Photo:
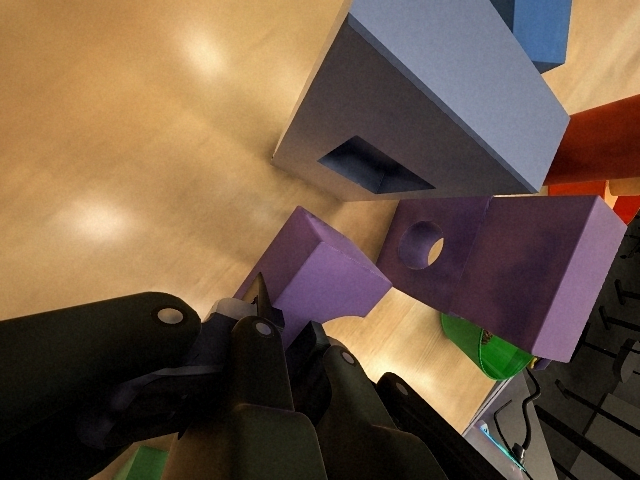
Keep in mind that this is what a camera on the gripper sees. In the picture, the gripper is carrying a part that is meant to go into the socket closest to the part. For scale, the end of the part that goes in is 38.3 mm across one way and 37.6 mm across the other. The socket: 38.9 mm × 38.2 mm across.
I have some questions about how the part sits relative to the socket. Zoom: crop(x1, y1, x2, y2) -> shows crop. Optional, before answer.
crop(220, 30, 600, 410)
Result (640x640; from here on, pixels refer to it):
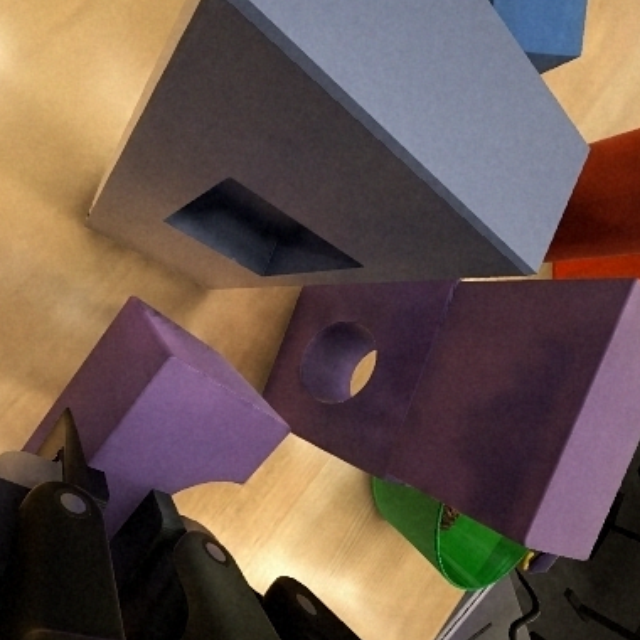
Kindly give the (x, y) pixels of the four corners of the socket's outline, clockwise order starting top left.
(161, 220), (230, 175), (365, 267), (262, 276)
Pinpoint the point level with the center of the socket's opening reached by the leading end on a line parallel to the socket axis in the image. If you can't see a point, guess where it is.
(254, 237)
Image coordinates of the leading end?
(206, 354)
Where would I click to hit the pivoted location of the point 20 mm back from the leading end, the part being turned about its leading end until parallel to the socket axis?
(176, 428)
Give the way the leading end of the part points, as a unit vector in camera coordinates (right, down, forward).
[0.60, -0.78, -0.19]
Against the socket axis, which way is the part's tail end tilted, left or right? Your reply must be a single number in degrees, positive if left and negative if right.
+16
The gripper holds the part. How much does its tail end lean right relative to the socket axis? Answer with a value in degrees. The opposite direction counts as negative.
-16
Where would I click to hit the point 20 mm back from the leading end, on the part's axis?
(159, 414)
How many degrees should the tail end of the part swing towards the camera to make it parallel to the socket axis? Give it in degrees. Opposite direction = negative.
+9
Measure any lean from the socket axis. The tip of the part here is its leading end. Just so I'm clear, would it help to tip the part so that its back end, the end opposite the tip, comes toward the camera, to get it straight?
Yes
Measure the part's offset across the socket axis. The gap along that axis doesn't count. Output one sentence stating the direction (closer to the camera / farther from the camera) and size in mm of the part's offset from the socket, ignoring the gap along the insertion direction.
The part is 3.0 mm closer to the camera.
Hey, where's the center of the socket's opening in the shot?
(250, 241)
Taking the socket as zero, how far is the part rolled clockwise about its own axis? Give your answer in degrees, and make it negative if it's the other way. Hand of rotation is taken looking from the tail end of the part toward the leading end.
+6
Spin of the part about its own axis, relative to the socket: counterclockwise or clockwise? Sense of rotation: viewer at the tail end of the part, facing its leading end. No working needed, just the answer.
clockwise
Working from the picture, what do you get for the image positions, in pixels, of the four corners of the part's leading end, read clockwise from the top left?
(131, 292), (223, 355), (295, 428), (174, 353)
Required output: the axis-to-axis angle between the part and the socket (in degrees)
18
